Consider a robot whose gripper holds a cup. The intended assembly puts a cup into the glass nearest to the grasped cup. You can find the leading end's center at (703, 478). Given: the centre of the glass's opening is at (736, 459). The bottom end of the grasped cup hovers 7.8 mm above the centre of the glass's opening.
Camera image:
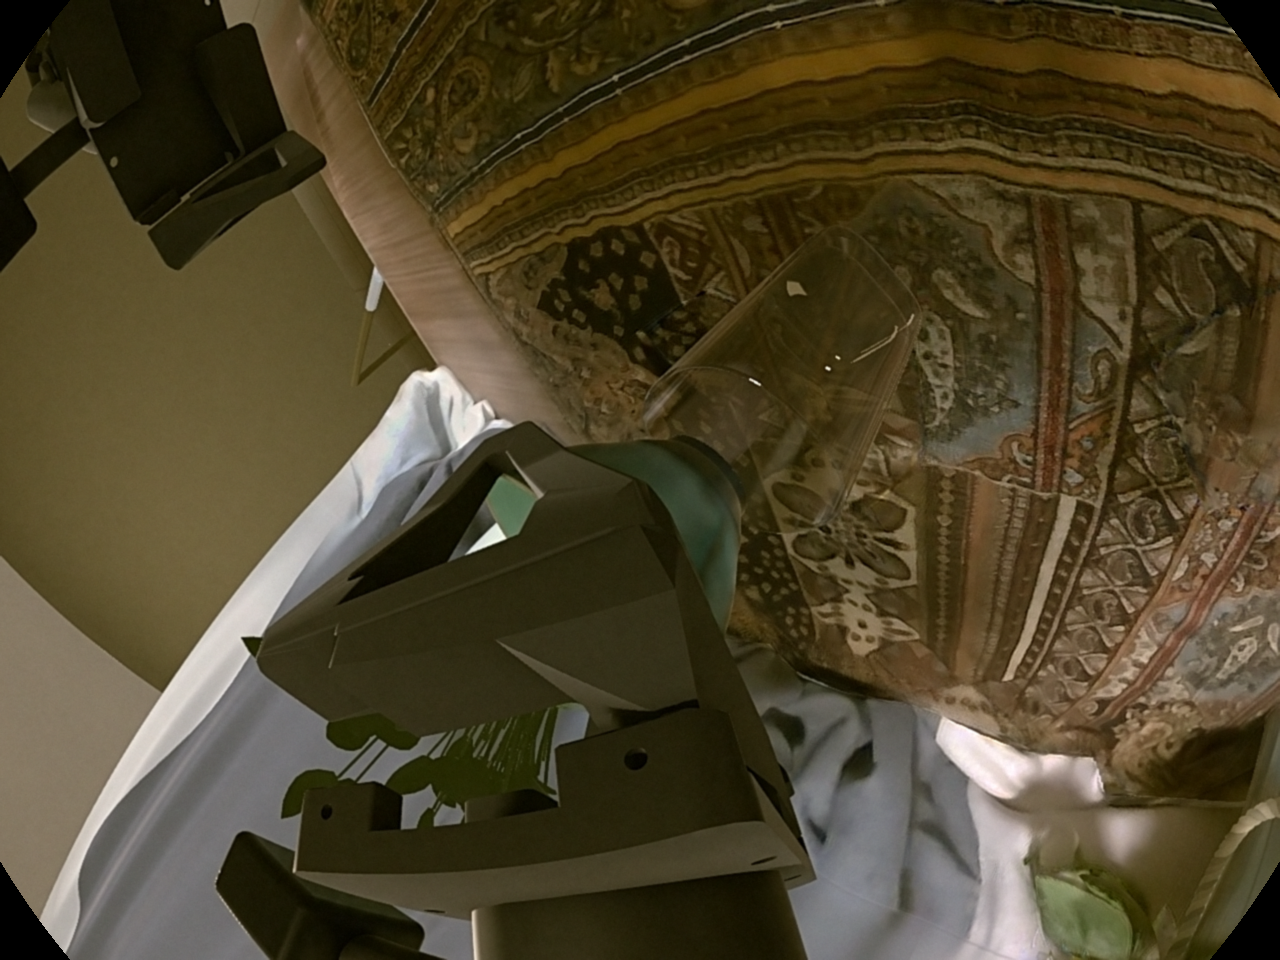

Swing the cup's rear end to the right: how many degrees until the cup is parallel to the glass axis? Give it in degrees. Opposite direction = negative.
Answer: +8

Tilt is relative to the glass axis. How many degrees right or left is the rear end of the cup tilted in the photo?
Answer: 8° left.

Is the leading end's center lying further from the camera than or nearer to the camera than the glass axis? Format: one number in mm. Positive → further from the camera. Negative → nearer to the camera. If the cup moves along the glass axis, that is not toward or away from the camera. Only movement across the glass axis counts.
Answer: +7.7

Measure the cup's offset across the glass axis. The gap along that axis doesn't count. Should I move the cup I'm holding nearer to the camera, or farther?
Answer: I should move it nearer.
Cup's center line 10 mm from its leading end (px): (683, 498)
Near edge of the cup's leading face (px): (720, 454)
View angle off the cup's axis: 60°
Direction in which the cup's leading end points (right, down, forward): [0.68, -0.60, 0.42]
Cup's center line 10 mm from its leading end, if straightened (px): (686, 501)
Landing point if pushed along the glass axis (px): (716, 461)
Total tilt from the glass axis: 8°
